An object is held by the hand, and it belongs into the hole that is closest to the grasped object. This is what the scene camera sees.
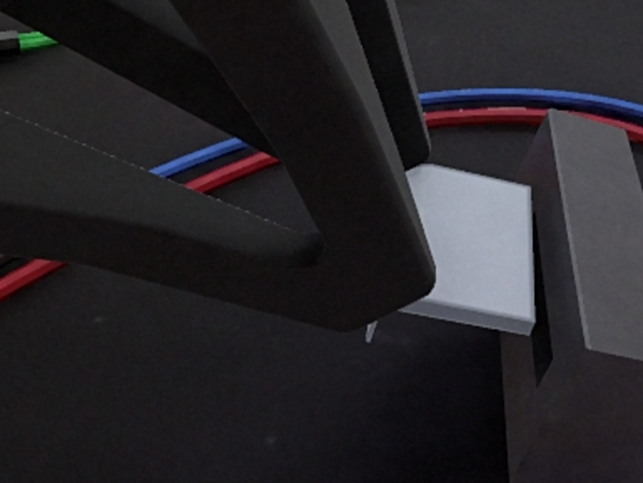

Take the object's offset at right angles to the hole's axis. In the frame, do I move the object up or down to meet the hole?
down
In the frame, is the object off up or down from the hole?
up
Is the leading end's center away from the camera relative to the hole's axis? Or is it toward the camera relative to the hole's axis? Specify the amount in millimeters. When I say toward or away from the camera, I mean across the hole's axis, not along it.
Toward, 5.6 mm
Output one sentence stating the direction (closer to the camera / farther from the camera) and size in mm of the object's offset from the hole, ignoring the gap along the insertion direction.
The object is 5.6 mm closer to the camera.
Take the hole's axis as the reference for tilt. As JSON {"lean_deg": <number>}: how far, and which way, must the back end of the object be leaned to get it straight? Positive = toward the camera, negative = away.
{"lean_deg": 4}
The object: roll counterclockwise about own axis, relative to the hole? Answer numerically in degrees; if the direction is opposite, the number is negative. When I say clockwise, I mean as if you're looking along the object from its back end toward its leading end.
-3
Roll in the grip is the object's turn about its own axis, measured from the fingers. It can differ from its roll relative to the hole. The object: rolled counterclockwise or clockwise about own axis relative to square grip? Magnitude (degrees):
Counterclockwise, 1°
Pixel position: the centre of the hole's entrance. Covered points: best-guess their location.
(535, 292)
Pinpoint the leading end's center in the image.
(530, 255)
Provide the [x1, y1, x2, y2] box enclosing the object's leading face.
[525, 186, 535, 335]
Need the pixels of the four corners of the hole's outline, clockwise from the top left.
(534, 210), (553, 359), (536, 389), (521, 237)
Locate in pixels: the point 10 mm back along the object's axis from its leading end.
(463, 241)
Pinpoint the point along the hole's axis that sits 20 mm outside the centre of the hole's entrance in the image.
(406, 263)
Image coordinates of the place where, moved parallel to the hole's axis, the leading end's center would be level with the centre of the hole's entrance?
(555, 260)
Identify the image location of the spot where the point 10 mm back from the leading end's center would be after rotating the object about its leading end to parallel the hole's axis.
(464, 239)
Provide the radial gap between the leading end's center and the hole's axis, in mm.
7.5 mm
